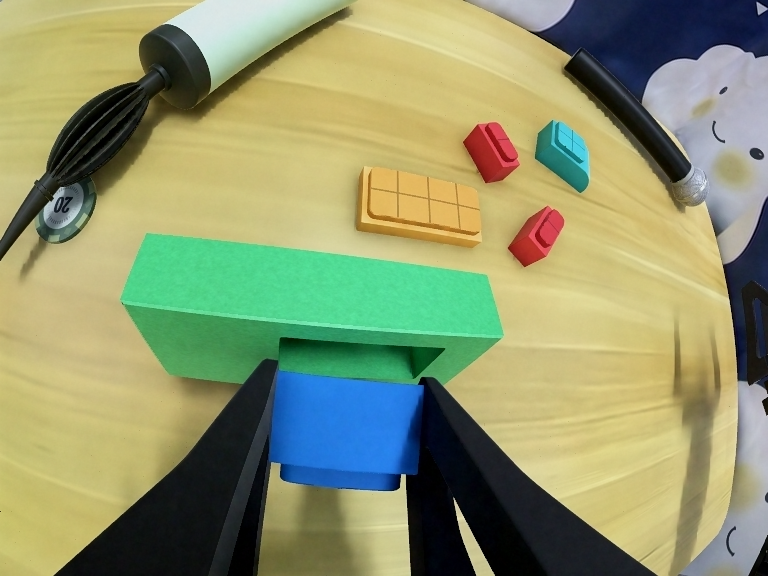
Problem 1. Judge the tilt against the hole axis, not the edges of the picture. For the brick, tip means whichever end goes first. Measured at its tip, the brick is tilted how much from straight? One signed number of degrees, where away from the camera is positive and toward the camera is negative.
-17°

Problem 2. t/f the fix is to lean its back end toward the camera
true

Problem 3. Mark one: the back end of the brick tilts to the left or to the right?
left

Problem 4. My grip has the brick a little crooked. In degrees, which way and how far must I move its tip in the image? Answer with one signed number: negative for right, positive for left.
8°

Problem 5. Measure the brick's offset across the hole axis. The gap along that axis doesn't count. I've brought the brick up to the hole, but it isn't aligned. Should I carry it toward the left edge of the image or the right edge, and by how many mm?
The right edge, 2.1 mm

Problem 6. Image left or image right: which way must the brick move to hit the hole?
Image right
